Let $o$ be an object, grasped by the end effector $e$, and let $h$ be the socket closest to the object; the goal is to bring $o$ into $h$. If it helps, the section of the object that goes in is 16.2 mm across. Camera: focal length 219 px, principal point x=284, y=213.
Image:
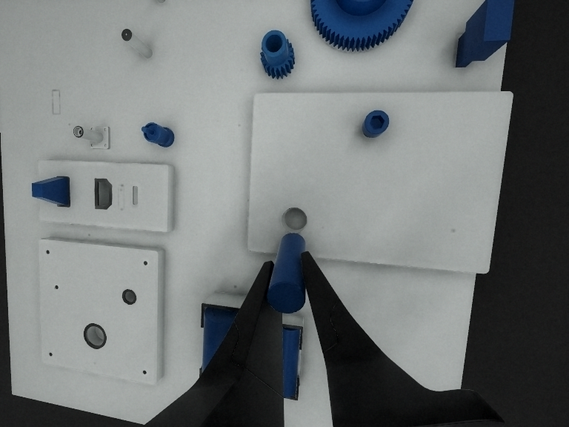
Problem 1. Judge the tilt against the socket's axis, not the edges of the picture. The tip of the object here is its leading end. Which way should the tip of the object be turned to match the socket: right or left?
Right
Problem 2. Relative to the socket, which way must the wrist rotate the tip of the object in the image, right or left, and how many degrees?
Right, 3 degrees
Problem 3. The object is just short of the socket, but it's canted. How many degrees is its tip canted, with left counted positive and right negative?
+3°
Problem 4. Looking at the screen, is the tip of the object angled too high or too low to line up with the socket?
Too high
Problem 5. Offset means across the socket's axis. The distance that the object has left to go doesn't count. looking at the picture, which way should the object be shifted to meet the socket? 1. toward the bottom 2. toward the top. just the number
2
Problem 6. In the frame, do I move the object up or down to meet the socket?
up
